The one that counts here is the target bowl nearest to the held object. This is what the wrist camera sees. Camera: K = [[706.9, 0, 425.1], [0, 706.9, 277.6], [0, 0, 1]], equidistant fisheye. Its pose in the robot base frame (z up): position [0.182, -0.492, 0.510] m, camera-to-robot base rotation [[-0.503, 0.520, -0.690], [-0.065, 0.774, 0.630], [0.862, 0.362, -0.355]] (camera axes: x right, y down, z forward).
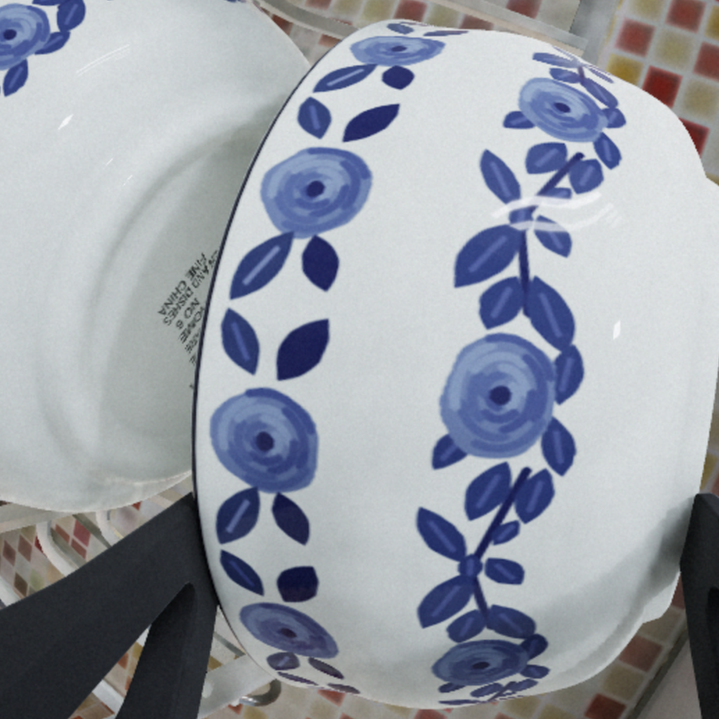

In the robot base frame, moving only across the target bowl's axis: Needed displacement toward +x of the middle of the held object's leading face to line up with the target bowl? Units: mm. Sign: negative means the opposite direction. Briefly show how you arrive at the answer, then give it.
Move toward the bottom of the picture ≈ 6.4 mm, along [0.78, 0.63, 0.00]
Move away from the viewer ≈ -26.9 mm, along [-0.63, 0.78, 0.00]
x: 6.4 × 0.78 + -26.9 × -0.63 = 21.9 mm
Answer: 21.9
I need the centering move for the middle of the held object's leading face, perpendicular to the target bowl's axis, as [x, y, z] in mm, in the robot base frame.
[21.9, -16.8, 0.0]
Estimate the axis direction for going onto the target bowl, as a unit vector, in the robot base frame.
[0.00, 0.00, -1.00]
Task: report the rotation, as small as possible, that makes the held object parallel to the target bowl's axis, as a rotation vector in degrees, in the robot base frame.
[-12, 10, 0]
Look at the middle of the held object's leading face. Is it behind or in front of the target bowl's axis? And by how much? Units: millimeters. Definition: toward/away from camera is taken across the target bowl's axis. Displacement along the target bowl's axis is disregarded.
behind, 26.9 mm
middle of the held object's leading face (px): [402, 361]
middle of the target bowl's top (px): [225, 305]
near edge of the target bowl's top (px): [89, 238]
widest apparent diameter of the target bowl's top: 412 px
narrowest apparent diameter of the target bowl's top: 242 px
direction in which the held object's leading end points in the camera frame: [-0.93, -0.10, 0.36]
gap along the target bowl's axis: 33.0 mm
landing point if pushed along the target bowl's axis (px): [291, 307]
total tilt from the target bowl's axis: 15 degrees
